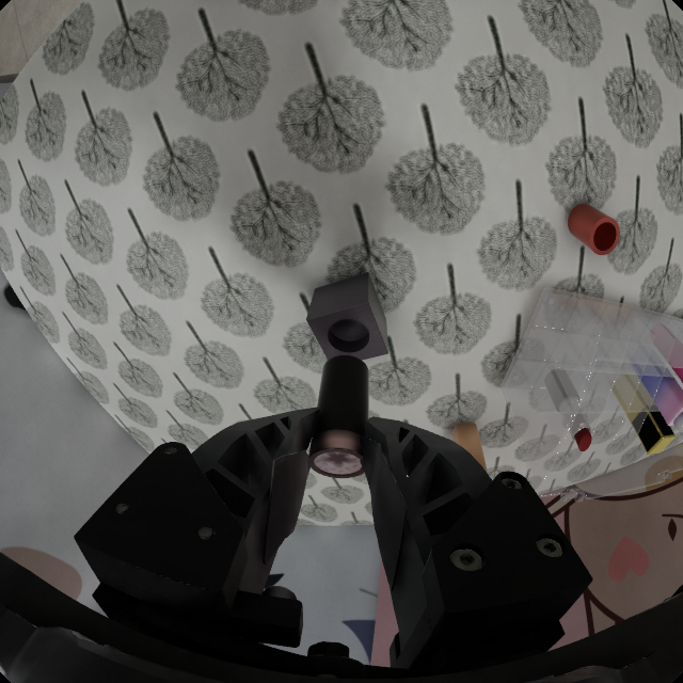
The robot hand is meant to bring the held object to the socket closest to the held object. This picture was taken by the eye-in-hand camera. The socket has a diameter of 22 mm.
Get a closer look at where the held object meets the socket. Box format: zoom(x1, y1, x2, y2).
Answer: zoom(230, 220, 510, 500)
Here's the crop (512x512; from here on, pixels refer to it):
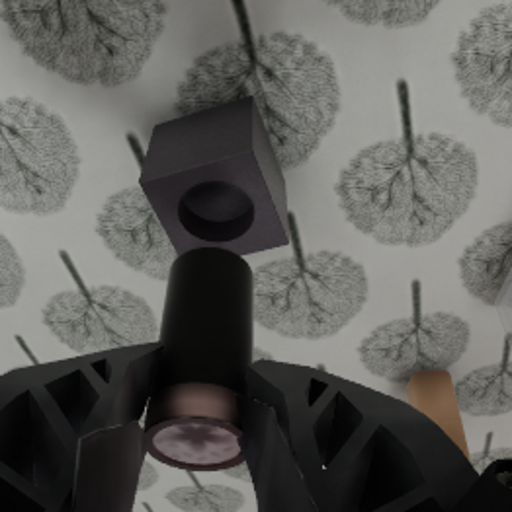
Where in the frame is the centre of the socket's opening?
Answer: [216, 212]
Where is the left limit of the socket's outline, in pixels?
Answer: [177, 209]
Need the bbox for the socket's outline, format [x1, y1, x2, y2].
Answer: [177, 181, 254, 242]
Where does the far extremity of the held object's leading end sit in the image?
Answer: [208, 307]
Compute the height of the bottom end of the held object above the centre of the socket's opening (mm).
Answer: 32
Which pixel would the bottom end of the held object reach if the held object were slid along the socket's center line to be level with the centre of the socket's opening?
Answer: [218, 200]
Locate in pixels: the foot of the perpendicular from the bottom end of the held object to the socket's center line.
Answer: [208, 291]
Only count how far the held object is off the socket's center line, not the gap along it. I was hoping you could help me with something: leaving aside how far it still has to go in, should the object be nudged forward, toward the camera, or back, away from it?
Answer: back
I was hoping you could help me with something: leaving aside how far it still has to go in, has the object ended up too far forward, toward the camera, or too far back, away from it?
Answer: forward
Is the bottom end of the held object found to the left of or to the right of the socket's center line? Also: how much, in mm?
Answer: 0 mm
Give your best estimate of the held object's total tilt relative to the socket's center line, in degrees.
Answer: 1
